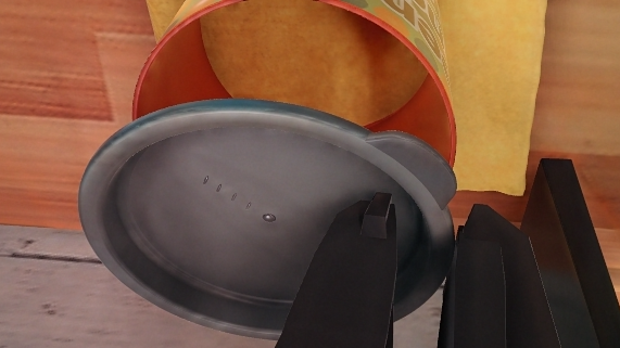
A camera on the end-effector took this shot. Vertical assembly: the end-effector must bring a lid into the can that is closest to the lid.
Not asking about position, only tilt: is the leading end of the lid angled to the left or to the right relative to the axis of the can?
left
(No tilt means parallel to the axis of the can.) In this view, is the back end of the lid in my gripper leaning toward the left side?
No
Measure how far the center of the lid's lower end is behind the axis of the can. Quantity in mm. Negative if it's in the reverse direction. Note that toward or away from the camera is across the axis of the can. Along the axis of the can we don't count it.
6.5
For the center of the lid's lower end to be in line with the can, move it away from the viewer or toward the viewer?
toward
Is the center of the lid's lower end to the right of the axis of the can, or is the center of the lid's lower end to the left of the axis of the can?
left
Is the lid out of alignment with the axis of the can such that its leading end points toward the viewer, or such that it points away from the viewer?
toward
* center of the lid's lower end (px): (272, 220)
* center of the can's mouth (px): (293, 149)
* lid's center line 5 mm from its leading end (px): (268, 242)
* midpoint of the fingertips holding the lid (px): (424, 238)
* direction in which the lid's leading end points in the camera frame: [0.07, -0.74, 0.67]
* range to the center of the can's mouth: 12.6 cm
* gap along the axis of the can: 14.5 mm
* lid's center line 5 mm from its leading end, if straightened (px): (267, 238)
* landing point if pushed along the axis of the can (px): (282, 174)
